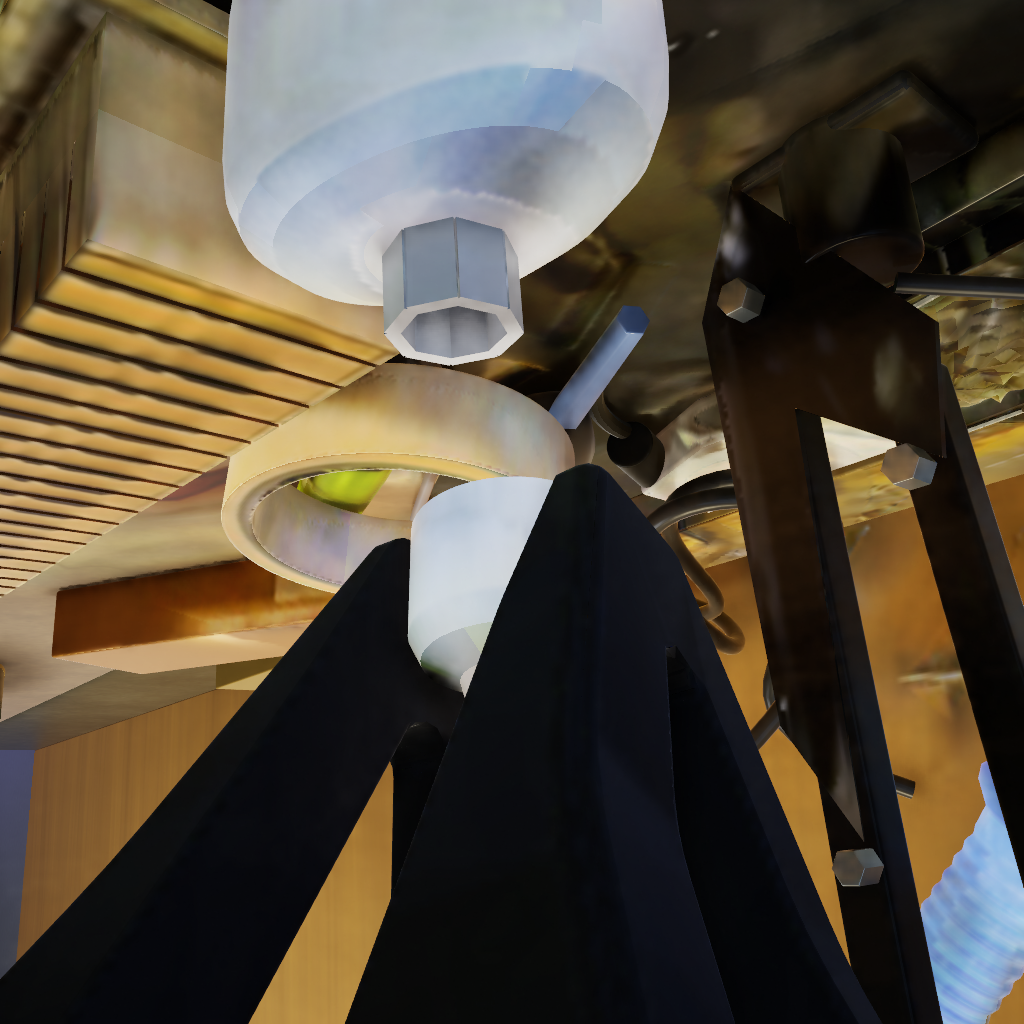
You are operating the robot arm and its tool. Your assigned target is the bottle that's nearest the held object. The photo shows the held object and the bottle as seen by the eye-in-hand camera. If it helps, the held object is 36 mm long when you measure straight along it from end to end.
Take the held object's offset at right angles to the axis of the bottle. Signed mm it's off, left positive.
-3.9 mm
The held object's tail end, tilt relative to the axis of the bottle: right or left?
left
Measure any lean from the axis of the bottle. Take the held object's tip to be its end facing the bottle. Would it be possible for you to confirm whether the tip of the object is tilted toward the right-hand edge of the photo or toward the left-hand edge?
It is tilted toward the right-hand edge.
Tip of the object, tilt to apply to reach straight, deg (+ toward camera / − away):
15°
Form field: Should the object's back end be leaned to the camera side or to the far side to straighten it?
The back end should be leaned 15° to the far side.
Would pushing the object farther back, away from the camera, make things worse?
No
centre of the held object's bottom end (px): [510, 533]
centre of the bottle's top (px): [454, 333]
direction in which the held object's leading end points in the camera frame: [-0.03, -0.84, 0.54]
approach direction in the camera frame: [-0.06, -0.95, 0.31]
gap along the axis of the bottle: 19.0 mm
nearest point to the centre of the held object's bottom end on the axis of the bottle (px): [464, 538]
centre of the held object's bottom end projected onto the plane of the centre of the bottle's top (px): [497, 327]
